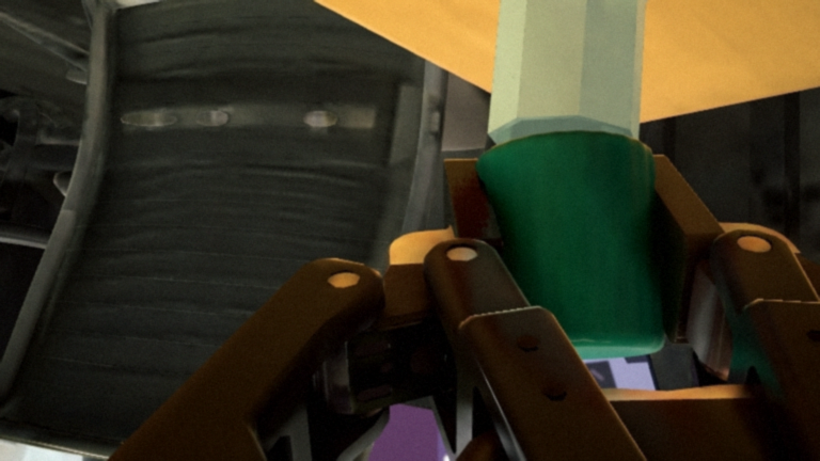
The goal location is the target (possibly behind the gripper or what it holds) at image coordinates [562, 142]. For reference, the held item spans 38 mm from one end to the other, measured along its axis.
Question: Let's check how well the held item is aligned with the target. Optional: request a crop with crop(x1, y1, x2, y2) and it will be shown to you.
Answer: crop(440, 90, 760, 410)
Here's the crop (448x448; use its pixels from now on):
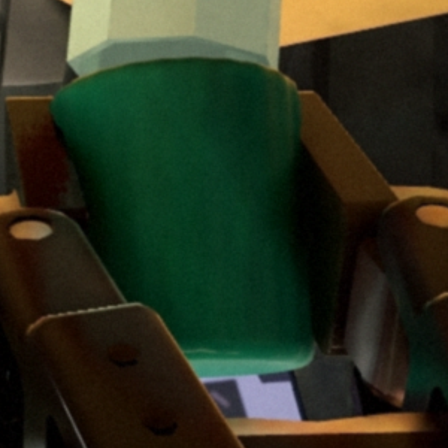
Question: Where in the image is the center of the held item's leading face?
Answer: [171, 95]
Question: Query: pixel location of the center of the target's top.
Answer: [171, 73]
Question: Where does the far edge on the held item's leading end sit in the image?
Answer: [168, 130]
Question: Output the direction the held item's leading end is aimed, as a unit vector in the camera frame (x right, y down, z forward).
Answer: [-0.01, -0.97, 0.23]
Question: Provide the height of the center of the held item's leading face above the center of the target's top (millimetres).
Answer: 2 mm
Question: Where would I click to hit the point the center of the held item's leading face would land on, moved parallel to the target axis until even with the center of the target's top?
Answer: [172, 80]
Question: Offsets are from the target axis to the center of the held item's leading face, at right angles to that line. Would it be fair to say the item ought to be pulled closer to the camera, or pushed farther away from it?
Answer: pulled
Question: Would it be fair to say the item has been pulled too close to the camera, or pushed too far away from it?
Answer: pushed
